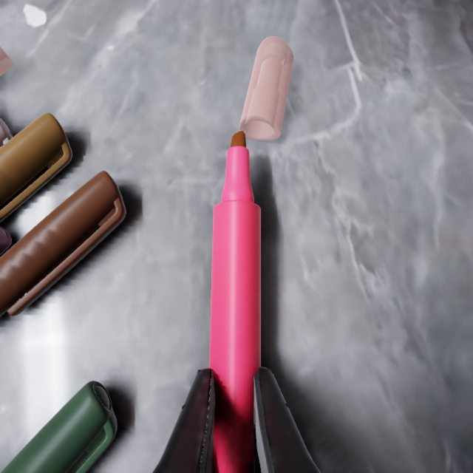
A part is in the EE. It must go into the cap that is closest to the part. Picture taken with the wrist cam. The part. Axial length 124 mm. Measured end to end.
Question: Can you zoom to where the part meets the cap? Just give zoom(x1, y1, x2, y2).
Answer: zoom(150, 50, 320, 220)
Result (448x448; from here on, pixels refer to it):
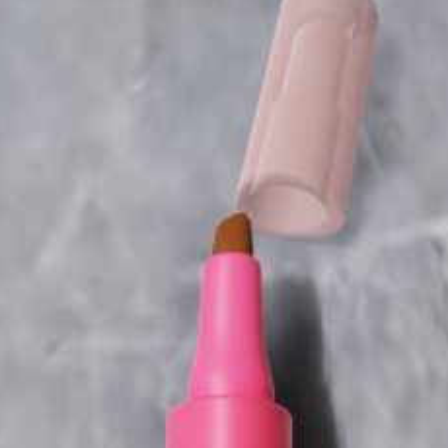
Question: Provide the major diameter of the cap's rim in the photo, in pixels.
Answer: 76 px
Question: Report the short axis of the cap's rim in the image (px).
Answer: 43 px
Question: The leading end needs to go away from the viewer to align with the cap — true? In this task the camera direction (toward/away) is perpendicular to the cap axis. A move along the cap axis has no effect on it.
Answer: Yes
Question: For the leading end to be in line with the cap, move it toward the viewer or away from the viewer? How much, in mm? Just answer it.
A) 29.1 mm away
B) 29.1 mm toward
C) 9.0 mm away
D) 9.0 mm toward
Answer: C
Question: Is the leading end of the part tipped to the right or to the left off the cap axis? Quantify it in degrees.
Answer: Left, 11 degrees
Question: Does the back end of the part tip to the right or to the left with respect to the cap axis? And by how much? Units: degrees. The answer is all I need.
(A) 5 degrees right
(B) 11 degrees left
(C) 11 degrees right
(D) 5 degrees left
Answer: C
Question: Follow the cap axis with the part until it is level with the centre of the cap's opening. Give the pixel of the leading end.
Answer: [247, 160]
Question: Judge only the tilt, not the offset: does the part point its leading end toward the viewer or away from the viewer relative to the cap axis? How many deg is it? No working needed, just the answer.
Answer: Toward, 4 degrees
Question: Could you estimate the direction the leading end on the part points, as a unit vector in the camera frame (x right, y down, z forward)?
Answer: [0.01, -0.98, 0.18]
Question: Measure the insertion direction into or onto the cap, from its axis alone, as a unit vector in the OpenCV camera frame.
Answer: [0.20, -0.95, 0.26]
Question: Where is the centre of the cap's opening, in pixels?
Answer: [286, 210]
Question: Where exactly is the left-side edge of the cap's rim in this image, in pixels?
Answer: [248, 201]
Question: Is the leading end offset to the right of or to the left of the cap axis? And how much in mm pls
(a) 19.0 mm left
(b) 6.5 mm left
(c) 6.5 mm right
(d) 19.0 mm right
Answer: b
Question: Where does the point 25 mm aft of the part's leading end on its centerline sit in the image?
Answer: [234, 401]
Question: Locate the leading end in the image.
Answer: [236, 211]
